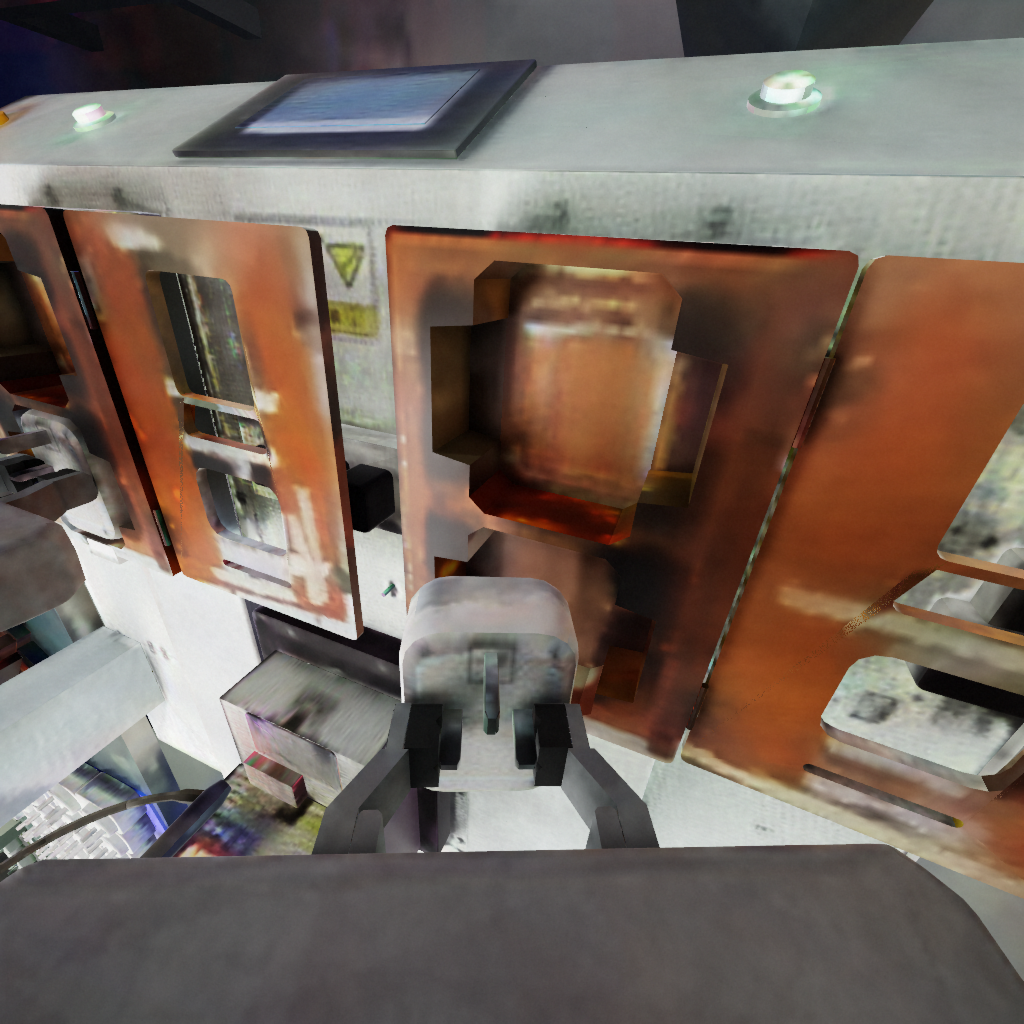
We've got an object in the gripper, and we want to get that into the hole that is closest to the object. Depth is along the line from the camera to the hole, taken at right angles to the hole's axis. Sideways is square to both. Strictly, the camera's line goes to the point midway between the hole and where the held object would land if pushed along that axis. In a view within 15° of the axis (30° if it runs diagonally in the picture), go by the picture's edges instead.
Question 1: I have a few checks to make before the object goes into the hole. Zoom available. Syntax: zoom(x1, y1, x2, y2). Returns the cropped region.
zoom(330, 400, 760, 830)
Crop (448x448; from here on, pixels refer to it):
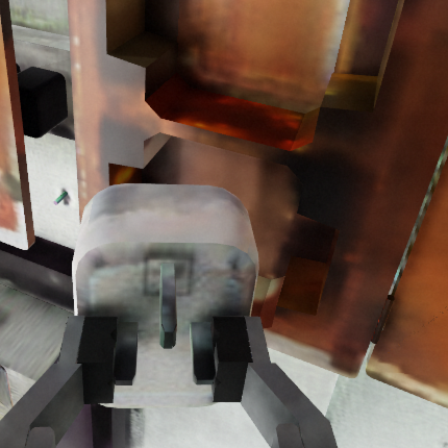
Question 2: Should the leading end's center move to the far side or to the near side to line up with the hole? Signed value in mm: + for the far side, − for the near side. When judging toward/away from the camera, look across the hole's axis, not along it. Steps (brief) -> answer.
Leading end at (163,266), hole at (210,237)
Gap along the axis ≈ 21.4 mm
Pushed straight in, it lands at (184,230)
Its miss has a component of 7.5 px to the far side
Scale that way ≈ 1.8 px/mm
Offset = 7.5 / 1.8 = 4.2 mm
So: -4.2
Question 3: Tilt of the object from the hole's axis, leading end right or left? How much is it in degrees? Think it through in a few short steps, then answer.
Leading end at (163,266)
50 mm back along its center line: (163,399)
If it were straight, that would be at (90,386)
The difference has a component of 70.0 px right
At about 3.61 px/mm, that's 70.0 / 3.61 = 19.4 mm
Its back end leans asin(19.4 / 50) = 23° that way, so its leading end points left
So: 23 degrees left
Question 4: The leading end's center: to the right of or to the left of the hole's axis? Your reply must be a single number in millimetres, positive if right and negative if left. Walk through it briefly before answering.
Leading end at (163,266), hole at (210,237)
Gap along the axis ≈ 21.4 mm
Pushed straight in, it lands at (184,230)
Its miss has a component of 25.7 px left
Scale that way ≈ 2.51 px/mm
Offset = 25.7 / 2.51 = 10.2 mm
So: -10.2
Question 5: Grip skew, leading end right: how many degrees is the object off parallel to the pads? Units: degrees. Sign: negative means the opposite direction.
0
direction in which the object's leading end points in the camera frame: [-0.05, -0.47, 0.88]
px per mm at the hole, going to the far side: 1.8
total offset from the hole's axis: 11.1 mm
